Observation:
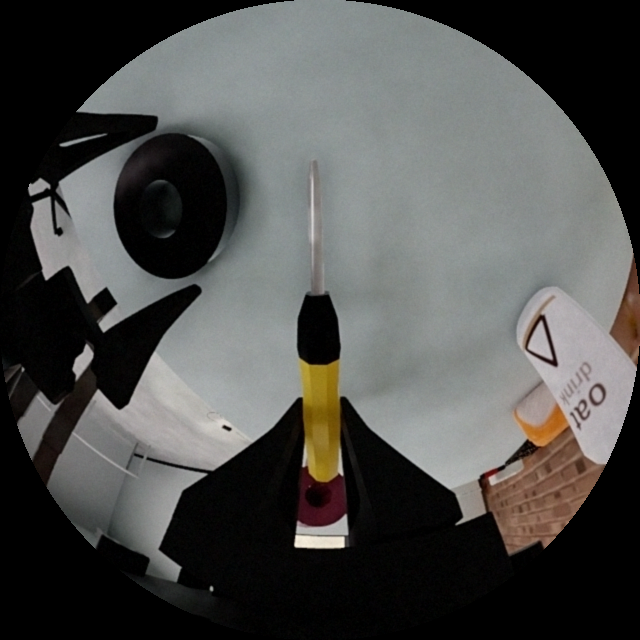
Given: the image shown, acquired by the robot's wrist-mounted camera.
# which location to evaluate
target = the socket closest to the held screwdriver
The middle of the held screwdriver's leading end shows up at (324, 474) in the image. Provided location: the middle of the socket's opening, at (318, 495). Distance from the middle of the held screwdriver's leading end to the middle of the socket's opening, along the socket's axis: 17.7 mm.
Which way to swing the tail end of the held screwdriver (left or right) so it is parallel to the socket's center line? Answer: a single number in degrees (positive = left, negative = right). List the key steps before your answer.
Leading end at (324, 474)
50 mm back along its center line: (322, 430)
If it were straight, that would be at (350, 450)
The difference has a component of 25.1 px left
At about 1.93 px/mm, that's 25.1 / 1.93 = 13.0 mm
Its tail end leans asin(13.0 / 50) = 15° that way, so its leading end points right
Final answer: -15
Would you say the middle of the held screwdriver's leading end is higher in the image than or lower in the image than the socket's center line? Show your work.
Leading end at (324, 474), socket at (318, 495)
Gap along the axis ≈ 17.7 mm
Pushed straight in, it lands at (318, 480)
Its miss has a component of 14.9 px up in the image
Scale that way ≈ 1.24 px/mm
Offset = 14.9 / 1.24 = 12.0 mm
Final answer: higher
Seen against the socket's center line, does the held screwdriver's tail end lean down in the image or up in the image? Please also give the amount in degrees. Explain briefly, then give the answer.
Leading end at (324, 474)
50 mm back along its center line: (322, 430)
If it were straight, that would be at (350, 450)
The difference has a component of 20.9 px up in the image
At about 1.76 px/mm, that's 20.9 / 1.76 = 11.9 mm
Its tail end leans asin(11.9 / 50) = 14° that way, so its leading end points down in the image
Final answer: up, 14 degrees
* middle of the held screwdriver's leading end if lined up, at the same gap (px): (324, 491)
